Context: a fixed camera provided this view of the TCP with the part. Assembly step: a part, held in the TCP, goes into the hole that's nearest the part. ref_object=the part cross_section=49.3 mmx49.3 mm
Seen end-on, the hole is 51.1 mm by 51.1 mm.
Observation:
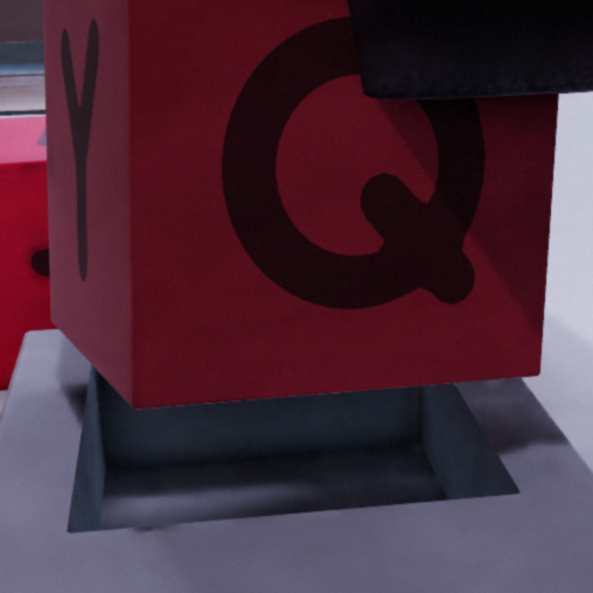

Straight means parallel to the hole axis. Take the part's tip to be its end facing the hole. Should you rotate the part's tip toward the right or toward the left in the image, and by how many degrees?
Toward the right, 3°
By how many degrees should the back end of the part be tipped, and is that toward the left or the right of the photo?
3°, toward the left.
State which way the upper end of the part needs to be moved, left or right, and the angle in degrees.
Left, 3 degrees
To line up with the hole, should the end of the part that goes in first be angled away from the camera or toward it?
away
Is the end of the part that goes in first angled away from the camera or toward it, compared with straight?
toward
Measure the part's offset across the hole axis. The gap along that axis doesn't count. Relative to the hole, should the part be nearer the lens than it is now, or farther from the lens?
Nearer
